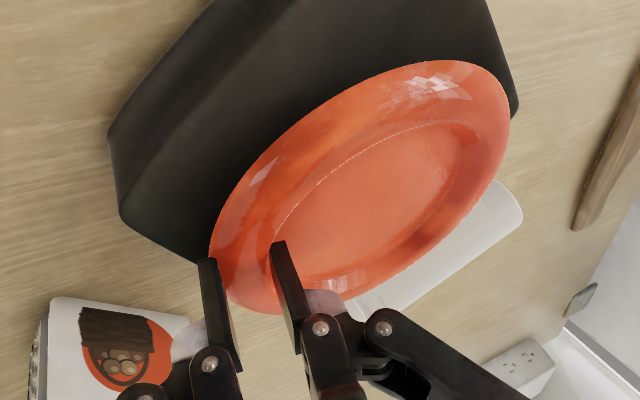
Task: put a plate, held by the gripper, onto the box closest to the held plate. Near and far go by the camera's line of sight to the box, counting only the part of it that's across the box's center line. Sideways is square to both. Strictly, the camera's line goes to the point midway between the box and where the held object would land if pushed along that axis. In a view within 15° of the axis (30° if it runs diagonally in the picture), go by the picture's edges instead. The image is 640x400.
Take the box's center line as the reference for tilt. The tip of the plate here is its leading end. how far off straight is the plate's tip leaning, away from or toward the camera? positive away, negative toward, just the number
-11°

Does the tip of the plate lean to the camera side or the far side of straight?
It leans to the camera side, by 11°.

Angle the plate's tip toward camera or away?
away

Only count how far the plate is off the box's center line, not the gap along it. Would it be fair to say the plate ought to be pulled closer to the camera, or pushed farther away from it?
pulled

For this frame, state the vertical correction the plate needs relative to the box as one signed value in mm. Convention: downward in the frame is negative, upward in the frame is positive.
+14.4 mm

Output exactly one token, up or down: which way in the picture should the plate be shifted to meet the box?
up

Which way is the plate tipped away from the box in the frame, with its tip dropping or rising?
rising

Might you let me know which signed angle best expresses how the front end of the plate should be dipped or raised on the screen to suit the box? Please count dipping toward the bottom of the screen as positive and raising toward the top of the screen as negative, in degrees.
+7°
